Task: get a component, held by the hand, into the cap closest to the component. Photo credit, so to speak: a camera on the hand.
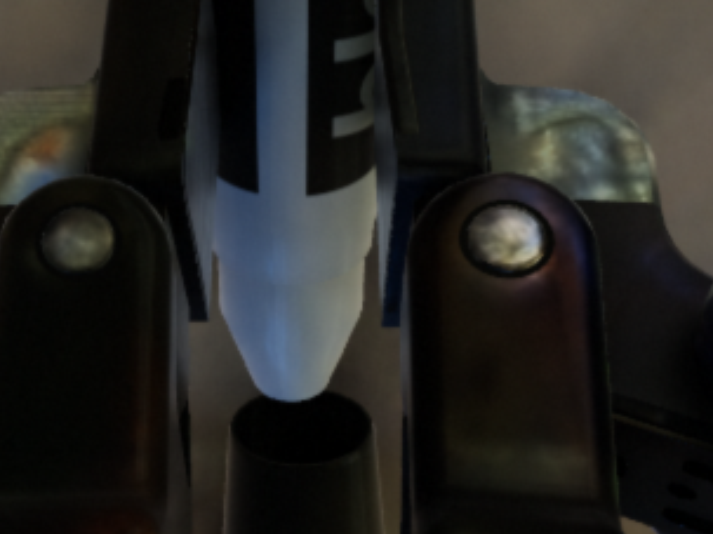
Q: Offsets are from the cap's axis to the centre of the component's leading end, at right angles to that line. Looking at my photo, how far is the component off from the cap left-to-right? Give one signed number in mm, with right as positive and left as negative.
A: -1.0 mm
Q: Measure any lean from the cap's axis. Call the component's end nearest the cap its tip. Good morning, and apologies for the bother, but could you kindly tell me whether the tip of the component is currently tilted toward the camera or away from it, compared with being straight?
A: Away
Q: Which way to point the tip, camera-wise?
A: Toward the camera.
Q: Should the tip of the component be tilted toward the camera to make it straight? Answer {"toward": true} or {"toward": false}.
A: {"toward": true}
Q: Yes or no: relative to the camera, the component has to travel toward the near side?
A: No
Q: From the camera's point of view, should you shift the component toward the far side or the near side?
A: The far side
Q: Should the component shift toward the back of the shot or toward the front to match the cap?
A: Toward the back
